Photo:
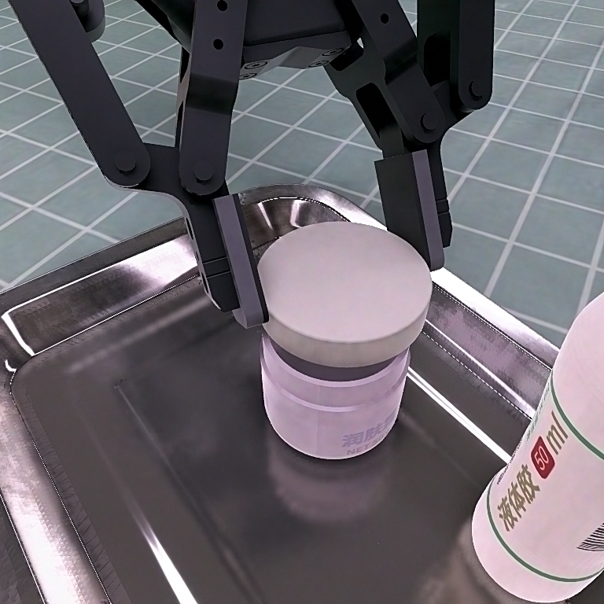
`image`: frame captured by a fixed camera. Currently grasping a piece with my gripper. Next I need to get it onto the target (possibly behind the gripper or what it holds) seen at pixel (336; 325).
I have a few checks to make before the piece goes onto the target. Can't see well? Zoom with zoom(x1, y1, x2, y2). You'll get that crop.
zoom(220, 170, 500, 450)
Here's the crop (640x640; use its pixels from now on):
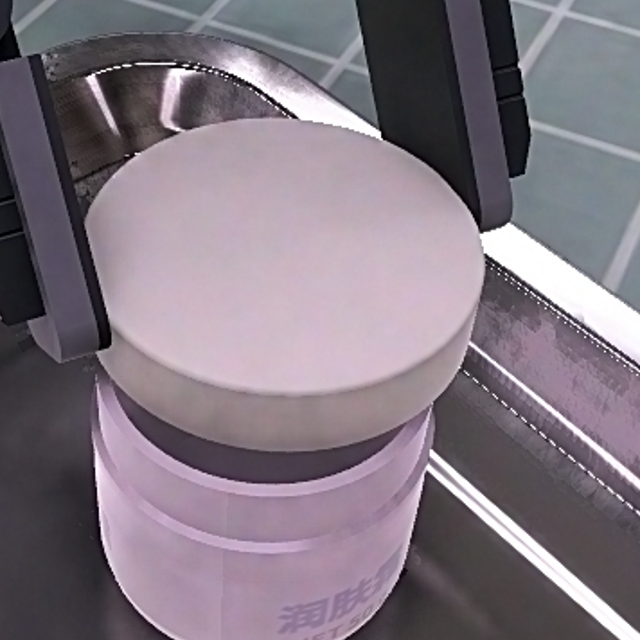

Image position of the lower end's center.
(276, 299)

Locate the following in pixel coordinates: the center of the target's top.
(265, 355)

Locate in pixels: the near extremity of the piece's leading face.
(266, 452)

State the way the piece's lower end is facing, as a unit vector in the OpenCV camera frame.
[0.00, 0.70, 0.71]

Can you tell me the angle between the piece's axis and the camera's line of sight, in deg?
45°

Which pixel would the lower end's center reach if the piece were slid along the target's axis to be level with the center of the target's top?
(276, 305)

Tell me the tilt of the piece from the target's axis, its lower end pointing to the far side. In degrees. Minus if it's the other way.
-1

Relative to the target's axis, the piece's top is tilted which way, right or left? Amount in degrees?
0°

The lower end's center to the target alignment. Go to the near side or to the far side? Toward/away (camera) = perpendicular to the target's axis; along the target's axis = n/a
near side

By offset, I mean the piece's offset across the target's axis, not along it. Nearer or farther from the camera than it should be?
farther
